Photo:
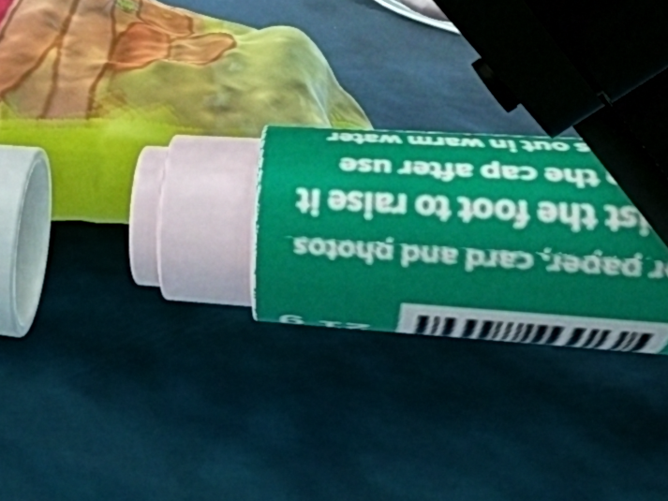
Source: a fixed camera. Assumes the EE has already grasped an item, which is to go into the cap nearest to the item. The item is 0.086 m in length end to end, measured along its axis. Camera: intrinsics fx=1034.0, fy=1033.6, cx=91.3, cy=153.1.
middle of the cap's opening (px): x=33, y=242
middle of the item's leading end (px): x=141, y=214
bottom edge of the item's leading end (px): x=137, y=284
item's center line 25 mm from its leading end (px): x=328, y=226
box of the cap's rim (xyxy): [16, 161, 49, 324]
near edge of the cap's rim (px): x=18, y=242
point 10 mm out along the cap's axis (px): x=104, y=249
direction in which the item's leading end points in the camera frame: [-0.97, -0.05, 0.22]
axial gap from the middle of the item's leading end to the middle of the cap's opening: 15 mm
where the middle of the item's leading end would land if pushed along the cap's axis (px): x=36, y=204
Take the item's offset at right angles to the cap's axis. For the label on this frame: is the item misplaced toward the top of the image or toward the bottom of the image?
Top
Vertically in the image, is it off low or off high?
High
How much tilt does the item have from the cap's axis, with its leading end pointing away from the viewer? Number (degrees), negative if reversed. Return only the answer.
5.4
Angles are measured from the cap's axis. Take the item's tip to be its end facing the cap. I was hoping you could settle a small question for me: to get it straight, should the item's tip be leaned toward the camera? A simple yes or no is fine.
Yes
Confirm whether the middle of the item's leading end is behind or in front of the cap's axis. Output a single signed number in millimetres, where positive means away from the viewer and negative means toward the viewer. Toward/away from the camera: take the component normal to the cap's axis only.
-1
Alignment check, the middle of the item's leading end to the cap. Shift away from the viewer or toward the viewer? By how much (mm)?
away, 1 mm
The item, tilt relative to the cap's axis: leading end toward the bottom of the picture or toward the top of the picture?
down
